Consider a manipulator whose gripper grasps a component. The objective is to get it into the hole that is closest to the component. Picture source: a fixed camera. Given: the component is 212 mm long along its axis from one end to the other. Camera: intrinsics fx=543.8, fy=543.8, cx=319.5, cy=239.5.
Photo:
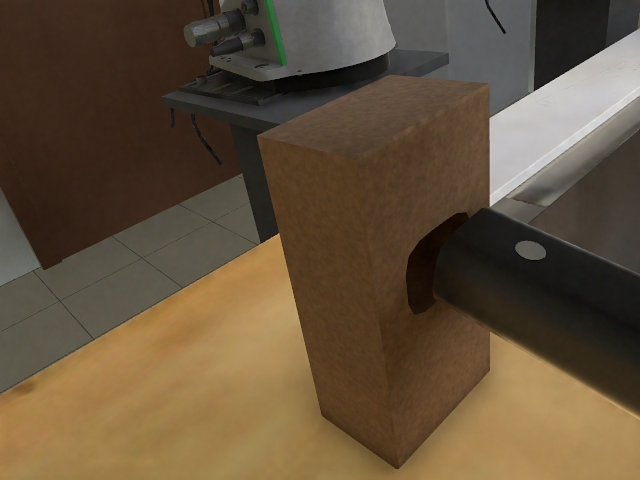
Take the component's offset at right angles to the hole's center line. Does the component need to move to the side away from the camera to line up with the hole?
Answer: No

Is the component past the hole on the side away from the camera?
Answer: Yes

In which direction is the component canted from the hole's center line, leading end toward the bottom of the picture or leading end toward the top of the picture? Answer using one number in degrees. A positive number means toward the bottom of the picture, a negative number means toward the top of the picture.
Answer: -7.7

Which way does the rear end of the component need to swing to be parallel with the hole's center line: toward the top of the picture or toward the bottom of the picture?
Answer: Up

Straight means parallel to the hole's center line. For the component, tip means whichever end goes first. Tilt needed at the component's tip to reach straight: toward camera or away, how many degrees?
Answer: Away, 6.5°

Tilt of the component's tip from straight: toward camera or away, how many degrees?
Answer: Toward, 6.5°
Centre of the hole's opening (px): (440, 262)
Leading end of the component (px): (459, 251)
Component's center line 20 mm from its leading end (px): (530, 286)
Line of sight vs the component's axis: 68.2 degrees
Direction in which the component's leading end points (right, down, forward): [-0.70, -0.42, 0.57]
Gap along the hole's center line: 0.002 m
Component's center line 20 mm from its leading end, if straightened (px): (531, 275)
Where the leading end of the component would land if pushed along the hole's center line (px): (454, 249)
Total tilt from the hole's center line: 10.1 degrees
